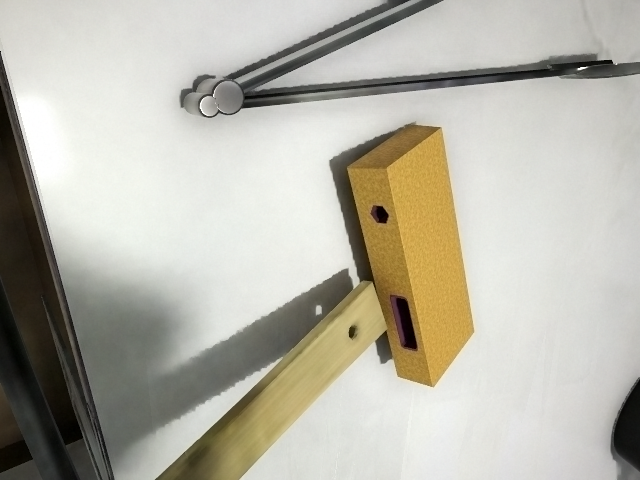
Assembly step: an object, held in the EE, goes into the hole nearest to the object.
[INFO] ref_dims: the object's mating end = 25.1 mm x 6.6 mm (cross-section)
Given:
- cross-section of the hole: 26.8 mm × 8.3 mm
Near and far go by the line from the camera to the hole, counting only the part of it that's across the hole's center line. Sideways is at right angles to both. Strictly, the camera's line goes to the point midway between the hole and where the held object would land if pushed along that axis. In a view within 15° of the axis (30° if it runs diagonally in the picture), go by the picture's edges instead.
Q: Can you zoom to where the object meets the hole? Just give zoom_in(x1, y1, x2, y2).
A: zoom_in(190, 190, 480, 480)
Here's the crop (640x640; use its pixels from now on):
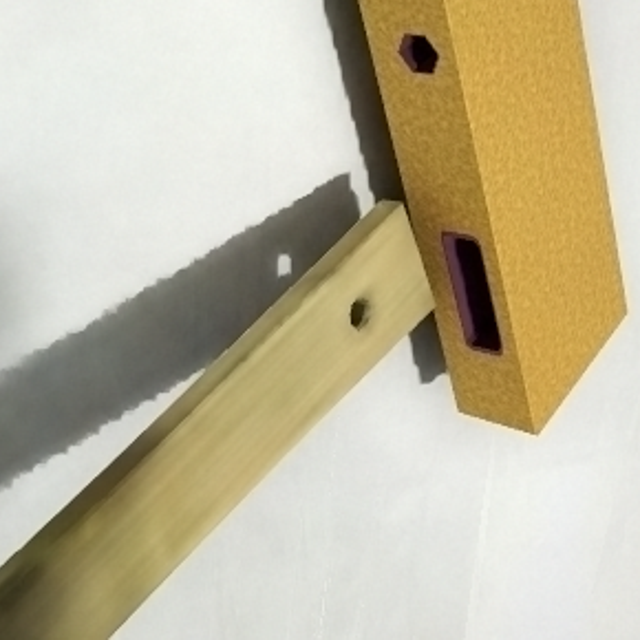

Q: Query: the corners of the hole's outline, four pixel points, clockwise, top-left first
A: x=441, y=234, x=478, y=241, x=502, y=353, x=467, y=344

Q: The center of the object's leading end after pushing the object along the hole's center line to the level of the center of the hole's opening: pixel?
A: x=423, y=238

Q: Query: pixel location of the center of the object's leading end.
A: x=410, y=252

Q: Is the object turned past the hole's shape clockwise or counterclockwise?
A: counterclockwise

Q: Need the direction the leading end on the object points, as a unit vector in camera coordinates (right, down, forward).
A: [0.62, -0.48, 0.62]

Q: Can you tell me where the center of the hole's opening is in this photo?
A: x=472, y=294

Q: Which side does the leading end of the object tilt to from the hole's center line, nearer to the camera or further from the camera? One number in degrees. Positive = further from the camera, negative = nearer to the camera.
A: -1

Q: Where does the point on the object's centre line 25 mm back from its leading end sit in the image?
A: x=335, y=327

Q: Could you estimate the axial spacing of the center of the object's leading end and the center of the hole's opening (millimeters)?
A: 4.8

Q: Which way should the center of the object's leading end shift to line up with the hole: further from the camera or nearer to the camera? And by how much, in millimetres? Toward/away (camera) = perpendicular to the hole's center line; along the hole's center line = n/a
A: 2.3 mm further

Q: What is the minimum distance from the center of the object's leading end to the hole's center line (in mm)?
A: 14.5
